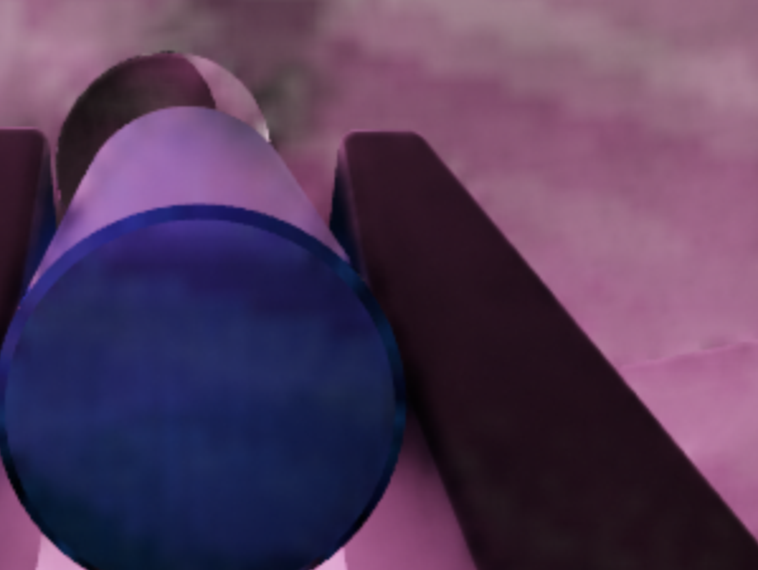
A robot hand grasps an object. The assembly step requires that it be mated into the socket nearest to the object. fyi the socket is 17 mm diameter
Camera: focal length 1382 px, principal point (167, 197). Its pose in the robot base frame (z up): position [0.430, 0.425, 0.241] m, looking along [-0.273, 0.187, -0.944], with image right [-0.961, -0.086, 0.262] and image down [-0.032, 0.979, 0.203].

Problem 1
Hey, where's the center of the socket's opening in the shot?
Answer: (165, 163)
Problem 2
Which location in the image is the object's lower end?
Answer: (187, 213)
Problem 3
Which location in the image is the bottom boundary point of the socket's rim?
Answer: (165, 270)
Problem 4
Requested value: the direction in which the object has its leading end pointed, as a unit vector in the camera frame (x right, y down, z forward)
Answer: [0.00, -0.14, 0.99]
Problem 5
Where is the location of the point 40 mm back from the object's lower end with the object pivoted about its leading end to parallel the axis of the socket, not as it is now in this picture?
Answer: (423, 398)
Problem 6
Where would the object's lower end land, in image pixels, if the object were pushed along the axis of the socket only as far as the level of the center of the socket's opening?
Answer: (163, 195)
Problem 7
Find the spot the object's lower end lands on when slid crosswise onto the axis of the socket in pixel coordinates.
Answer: (189, 179)
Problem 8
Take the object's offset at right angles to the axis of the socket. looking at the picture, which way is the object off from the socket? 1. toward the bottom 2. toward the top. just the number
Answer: 1
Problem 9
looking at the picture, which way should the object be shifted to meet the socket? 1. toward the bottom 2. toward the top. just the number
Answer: 2
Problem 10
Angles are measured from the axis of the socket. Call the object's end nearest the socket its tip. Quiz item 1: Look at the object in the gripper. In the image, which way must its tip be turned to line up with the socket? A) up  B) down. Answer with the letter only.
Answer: A
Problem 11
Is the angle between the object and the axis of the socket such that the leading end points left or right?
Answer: right
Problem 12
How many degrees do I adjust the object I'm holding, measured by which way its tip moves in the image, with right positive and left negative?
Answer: -15.4°
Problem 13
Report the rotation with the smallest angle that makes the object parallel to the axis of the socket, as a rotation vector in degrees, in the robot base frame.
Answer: [-3, -16, 0]
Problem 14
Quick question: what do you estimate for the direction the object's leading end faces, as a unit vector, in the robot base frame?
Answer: [-0.27, 0.05, -0.96]
